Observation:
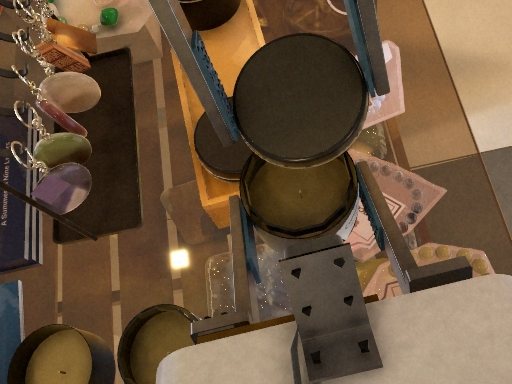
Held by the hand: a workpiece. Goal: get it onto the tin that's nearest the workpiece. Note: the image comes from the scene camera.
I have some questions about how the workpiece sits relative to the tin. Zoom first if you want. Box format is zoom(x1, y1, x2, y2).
zoom(180, 0, 460, 280)
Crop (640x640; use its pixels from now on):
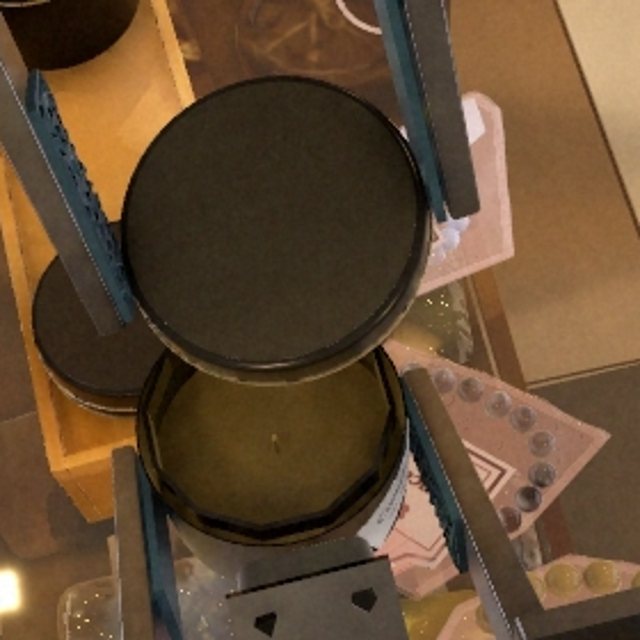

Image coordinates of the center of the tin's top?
(265,409)

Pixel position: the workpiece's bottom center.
(275,235)

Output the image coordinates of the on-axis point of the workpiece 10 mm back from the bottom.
(268,219)

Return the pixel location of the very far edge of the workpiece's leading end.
(240,97)

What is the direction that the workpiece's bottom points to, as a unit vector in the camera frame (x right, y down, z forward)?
[0.23, 0.17, 0.96]

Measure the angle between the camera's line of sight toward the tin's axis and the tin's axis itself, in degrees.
25°

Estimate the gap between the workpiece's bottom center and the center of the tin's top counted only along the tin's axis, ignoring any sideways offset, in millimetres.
30 mm

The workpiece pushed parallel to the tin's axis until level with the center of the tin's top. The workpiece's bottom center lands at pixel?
(288,302)

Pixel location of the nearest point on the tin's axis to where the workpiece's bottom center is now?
(250,351)

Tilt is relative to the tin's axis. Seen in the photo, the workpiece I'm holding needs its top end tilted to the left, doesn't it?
No

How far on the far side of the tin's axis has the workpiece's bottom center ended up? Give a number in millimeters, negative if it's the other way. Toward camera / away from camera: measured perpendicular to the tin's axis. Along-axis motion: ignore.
26

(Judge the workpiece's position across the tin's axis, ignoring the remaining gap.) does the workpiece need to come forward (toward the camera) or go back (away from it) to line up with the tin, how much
forward, 26 mm

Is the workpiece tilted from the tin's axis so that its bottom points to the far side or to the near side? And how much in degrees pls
far side, 12°
